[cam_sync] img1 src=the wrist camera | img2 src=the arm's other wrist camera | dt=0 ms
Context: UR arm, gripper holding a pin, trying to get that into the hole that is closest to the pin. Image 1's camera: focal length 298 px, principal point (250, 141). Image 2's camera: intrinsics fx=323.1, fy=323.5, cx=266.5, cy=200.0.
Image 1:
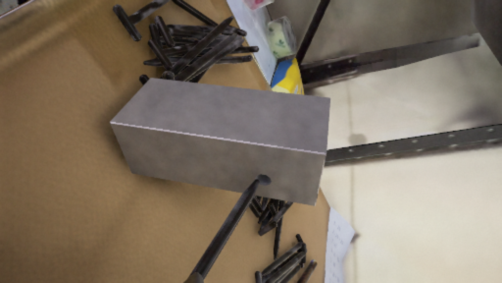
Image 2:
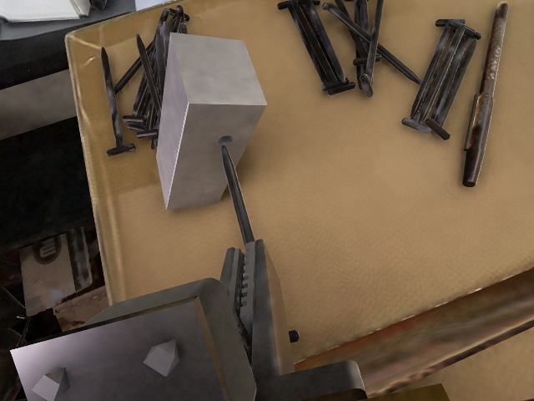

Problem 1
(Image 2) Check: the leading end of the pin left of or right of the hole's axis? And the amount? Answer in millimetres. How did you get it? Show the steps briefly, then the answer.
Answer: Leading end at (223, 145), hole at (225, 140)
Gap along the axis ≈ 1.3 mm
Pushed straight in, it lands at (222, 143)
Its miss has a component of 4.1 px left
Scale that way ≈ 2.24 px/mm
Offset = 4.1 / 2.24 = 1.8 mm
Answer: Left, 1.8 mm
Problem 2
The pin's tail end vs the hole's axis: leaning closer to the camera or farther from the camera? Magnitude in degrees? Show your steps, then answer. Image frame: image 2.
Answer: If it were straight, the pin would be seen about 57° from end-on
It's seen about 73° from end-on
Its tail end leans 73 - 57 = 16° farther from the camera, so its leading end points closer to the camera
Answer: Farther, 16°
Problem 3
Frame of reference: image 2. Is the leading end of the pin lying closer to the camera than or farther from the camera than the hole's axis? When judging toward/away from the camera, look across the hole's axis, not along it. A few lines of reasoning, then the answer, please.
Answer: Image 2: leading end at (223, 145), hole at (225, 140)
Image 1: leading end at (257, 179), hole at (263, 180)
Let g be the gap along the axis, d the offset away from image 2's camera, and s the offset to the right in image 2
s ≈ -1.8 mm
In image 2 it looks 1.8 mm out along the axis: 0.83 g + 0.56 d = 1.8
In image 1 it looks -2.2 mm across the axis (right is positive): -0.84 d + 0.54 s = -2.2
Solving: g = 1.2 mm, d = 1.5 mm
Answer: Farther
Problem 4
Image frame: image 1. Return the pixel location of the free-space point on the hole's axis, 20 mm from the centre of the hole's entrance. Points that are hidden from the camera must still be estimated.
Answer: (252, 220)
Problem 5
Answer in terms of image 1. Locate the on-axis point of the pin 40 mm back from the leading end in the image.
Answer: (203, 267)
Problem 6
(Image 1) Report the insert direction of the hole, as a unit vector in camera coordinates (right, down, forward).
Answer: [0.23, -0.66, 0.72]
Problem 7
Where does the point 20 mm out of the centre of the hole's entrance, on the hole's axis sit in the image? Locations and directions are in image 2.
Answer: (237, 179)
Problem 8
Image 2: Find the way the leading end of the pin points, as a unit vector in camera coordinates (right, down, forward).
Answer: [-0.27, -0.96, 0.10]
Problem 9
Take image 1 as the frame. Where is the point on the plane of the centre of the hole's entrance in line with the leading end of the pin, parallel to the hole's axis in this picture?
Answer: (258, 177)
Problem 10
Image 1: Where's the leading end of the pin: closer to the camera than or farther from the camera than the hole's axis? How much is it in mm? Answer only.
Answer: Closer, 0.7 mm
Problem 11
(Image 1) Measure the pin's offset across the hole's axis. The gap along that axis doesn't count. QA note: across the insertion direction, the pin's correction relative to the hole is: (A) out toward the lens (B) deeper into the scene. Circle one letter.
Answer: B
